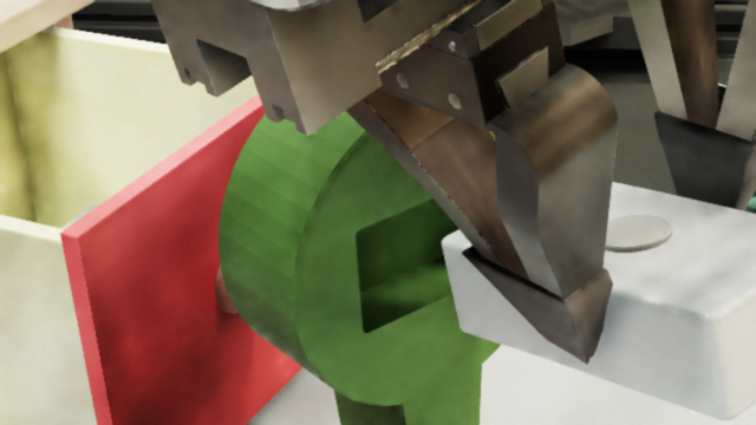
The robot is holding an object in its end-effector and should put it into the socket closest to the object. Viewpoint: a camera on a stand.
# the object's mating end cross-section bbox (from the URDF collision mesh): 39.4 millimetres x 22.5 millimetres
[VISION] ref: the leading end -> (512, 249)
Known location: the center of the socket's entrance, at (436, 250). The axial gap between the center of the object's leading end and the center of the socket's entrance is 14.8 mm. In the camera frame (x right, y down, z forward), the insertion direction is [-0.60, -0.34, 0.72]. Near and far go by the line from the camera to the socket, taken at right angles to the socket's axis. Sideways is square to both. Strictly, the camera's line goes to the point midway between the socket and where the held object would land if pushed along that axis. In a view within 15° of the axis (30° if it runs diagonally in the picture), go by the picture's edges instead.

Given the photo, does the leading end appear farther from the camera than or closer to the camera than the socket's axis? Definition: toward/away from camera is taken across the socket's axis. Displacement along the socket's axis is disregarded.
Farther
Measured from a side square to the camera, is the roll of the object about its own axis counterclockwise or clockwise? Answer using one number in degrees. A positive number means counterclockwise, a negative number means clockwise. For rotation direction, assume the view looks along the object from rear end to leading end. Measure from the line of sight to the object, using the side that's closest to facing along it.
36
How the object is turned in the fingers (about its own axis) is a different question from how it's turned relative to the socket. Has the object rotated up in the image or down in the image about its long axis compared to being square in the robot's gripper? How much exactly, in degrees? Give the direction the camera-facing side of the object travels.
Up, 10 deg
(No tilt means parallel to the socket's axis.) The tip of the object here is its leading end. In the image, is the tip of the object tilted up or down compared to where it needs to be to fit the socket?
down
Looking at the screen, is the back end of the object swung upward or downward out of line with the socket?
upward
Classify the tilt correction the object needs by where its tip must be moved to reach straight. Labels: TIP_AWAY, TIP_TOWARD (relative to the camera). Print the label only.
TIP_TOWARD
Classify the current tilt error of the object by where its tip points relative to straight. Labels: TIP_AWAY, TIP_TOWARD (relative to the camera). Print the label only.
TIP_AWAY
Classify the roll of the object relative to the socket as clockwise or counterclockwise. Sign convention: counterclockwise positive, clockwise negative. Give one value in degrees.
3
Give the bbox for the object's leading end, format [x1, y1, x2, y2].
[436, 170, 582, 331]
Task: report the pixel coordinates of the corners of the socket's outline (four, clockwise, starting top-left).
(354, 231), (507, 167), (510, 267), (363, 335)
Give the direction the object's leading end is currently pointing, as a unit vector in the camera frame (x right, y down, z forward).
[-0.60, -0.17, 0.78]
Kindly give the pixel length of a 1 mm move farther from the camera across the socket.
3.1
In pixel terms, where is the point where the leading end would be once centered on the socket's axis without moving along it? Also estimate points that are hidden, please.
(478, 274)
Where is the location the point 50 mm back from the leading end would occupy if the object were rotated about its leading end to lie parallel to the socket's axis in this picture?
(679, 339)
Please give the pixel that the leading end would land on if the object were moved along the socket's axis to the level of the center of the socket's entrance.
(469, 226)
